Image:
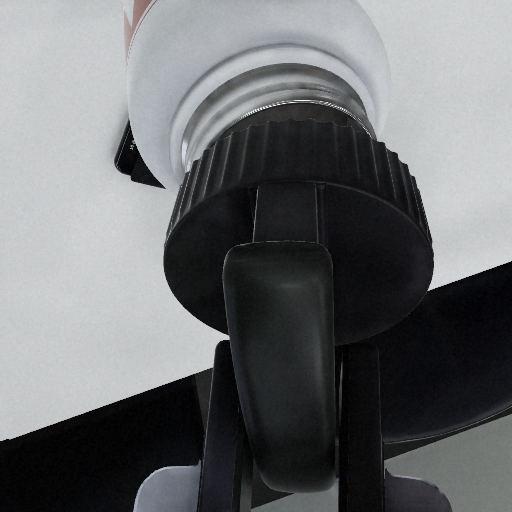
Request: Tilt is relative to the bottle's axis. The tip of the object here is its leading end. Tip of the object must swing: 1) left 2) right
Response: 1
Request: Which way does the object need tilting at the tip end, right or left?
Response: Left
